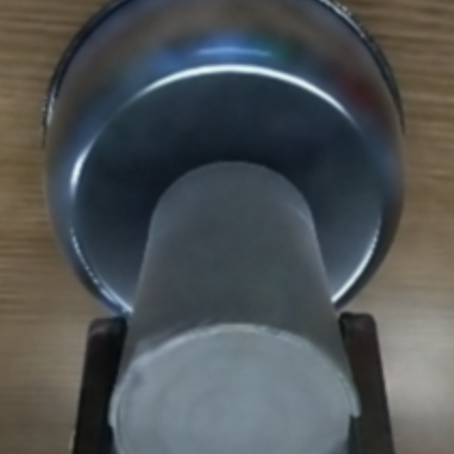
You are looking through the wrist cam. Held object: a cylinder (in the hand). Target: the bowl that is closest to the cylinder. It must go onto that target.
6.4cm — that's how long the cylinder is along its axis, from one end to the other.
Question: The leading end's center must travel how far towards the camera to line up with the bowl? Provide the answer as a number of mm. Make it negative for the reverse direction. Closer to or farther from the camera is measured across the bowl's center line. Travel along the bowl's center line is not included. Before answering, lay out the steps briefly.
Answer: Leading end at [232, 235], bowl at [229, 219]
Gap along the axis ≈ 2.3 mm
Pushed straight on, it lands at [232, 231]
Its miss has a component of 11.8 px away from the camera
Scale that way ≈ 3.34 px/mm
Offset = 11.8 / 3.34 = 3.5 mm
Answer: 3.5

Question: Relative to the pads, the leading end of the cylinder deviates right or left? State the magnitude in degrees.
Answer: 1° left

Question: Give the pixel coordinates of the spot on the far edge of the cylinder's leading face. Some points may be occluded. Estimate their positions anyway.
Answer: [236, 303]

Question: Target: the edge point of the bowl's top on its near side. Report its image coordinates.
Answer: [219, 62]

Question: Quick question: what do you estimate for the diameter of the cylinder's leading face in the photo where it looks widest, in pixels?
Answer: 164

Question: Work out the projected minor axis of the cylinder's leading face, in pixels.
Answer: 142

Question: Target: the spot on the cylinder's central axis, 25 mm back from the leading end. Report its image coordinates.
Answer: [233, 292]

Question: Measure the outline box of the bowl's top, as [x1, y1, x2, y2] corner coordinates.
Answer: [66, 62, 387, 348]

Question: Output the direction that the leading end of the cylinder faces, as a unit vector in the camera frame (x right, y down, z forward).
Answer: [-0.03, -0.39, 0.92]

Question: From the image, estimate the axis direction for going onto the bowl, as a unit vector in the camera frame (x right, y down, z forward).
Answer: [-0.06, -0.39, 0.92]
